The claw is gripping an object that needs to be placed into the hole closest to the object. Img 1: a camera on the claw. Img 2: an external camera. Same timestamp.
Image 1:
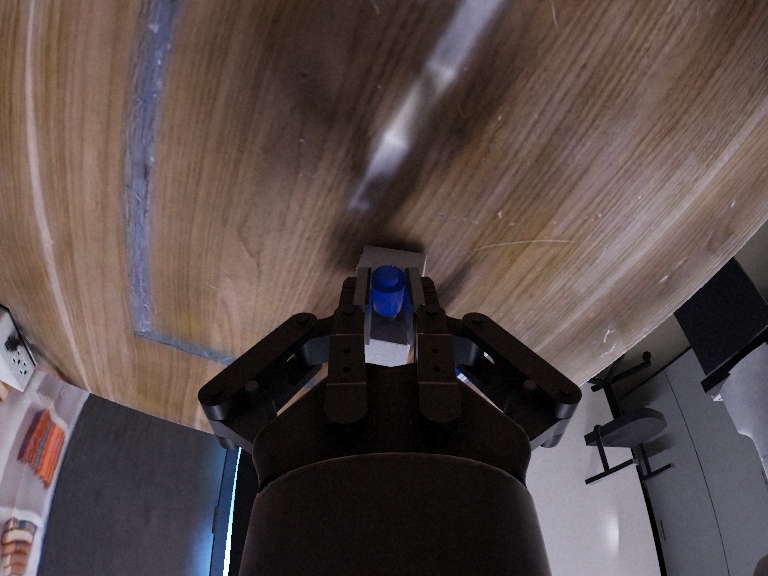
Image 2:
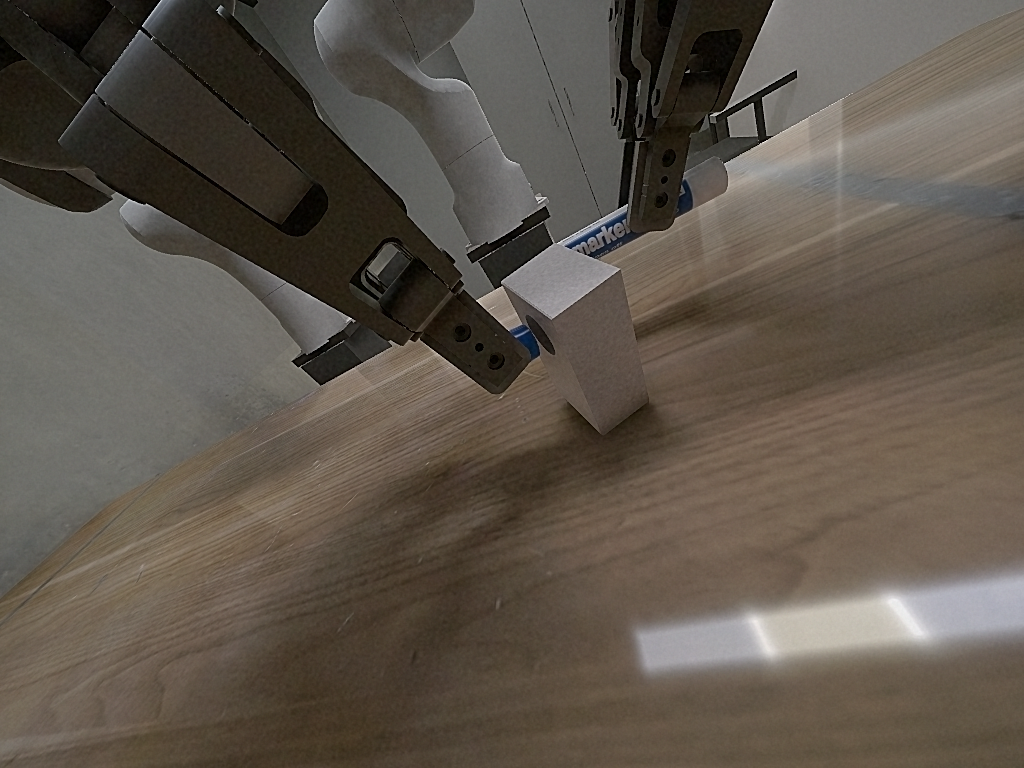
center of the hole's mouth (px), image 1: (378, 311)
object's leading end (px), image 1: (387, 305)
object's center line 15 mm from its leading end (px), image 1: (388, 289)
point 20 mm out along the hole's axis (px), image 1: (378, 285)
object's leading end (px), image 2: (531, 340)
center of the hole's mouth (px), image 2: (540, 335)
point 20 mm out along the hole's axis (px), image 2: (500, 364)
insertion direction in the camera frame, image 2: [0.80, -0.59, 0.06]
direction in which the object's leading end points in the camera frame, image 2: [0.86, -0.49, 0.14]
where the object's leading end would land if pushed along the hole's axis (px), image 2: (537, 335)
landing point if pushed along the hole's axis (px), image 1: (387, 309)
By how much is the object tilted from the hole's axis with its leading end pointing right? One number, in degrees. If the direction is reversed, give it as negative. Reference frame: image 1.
0.5
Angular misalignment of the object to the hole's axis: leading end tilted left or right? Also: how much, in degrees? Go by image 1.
0.5° right
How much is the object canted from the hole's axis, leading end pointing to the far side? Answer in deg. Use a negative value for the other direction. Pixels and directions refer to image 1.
8.6
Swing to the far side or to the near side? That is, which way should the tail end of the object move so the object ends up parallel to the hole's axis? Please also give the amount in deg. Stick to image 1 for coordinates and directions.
8.6° to the far side
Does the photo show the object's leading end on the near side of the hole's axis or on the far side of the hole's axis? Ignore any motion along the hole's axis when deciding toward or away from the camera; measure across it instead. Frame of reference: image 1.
far side
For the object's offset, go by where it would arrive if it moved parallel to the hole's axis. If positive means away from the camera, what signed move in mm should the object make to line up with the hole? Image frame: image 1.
-2.0 mm
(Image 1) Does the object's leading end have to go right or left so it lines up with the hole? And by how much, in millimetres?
5.0 mm left
